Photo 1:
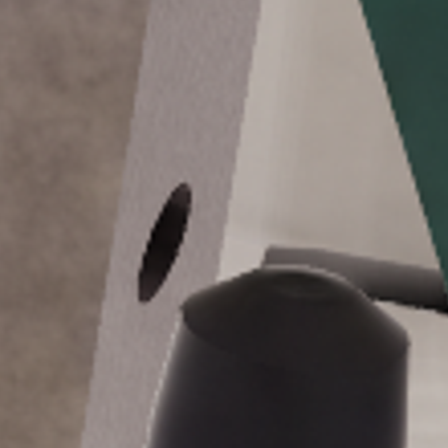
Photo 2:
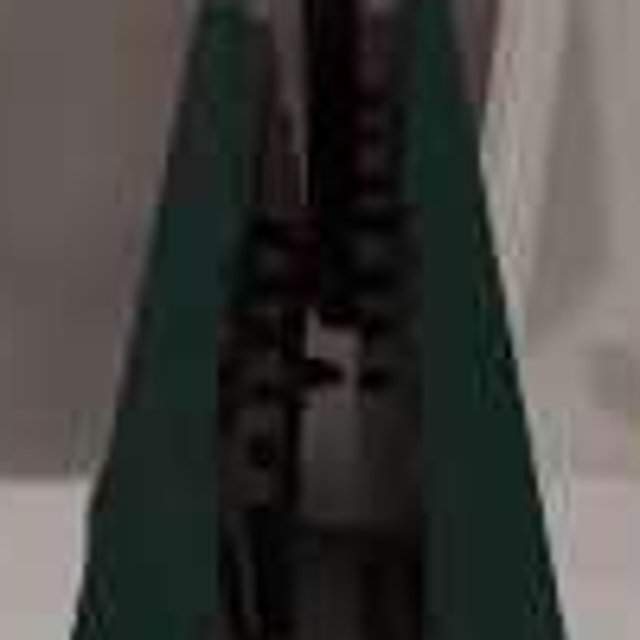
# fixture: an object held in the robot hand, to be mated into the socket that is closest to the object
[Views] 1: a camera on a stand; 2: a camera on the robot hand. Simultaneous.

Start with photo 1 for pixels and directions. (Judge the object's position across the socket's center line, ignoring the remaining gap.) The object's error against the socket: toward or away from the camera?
Toward

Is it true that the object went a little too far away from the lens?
No

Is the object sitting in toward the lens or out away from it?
in

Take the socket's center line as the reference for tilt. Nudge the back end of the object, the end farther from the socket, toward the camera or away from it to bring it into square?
Toward the camera

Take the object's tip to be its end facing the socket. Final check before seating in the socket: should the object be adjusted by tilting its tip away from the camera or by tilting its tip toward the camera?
It should be adjusted by tilting its tip 6.3° away from the camera.
